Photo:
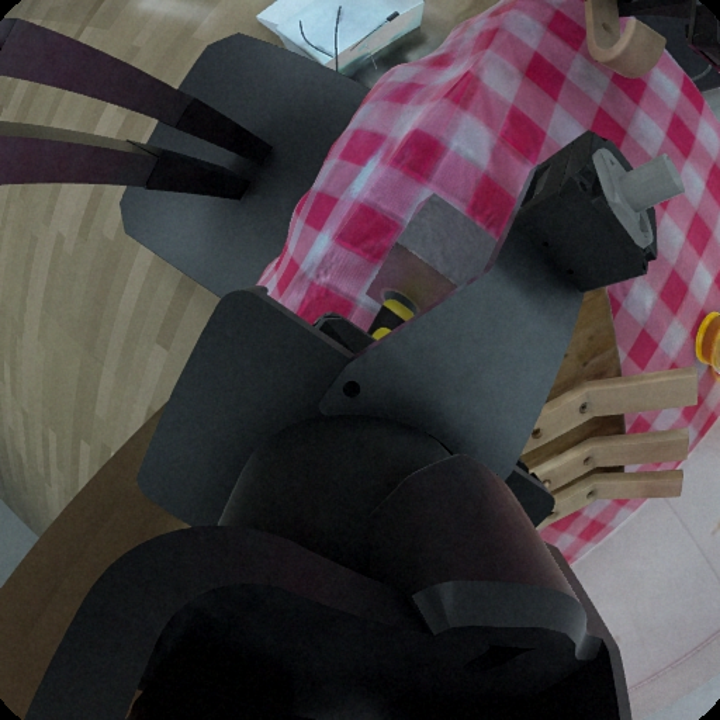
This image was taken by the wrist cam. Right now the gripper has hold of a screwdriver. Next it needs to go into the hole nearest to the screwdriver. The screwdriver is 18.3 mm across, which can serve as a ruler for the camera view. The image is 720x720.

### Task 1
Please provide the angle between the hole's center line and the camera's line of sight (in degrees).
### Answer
65
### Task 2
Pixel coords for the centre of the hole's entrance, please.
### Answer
[400, 303]
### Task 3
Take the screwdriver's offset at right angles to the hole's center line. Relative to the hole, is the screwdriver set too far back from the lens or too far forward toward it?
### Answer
Too far forward toward the lens, 6 mm.
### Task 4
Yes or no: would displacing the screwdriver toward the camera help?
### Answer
No
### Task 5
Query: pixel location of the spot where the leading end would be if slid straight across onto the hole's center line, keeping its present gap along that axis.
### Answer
[397, 307]
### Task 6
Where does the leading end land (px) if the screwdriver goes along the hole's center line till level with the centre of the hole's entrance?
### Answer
[406, 302]
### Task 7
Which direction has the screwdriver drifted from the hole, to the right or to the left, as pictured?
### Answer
It has drifted to the right.
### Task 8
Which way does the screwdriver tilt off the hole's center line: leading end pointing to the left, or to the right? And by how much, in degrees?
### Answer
2° right
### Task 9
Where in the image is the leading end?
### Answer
[404, 306]
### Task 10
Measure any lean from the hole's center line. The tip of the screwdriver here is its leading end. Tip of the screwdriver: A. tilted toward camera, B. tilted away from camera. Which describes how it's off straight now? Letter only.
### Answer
A
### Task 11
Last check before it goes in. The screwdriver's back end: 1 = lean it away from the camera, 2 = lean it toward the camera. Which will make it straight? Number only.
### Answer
2
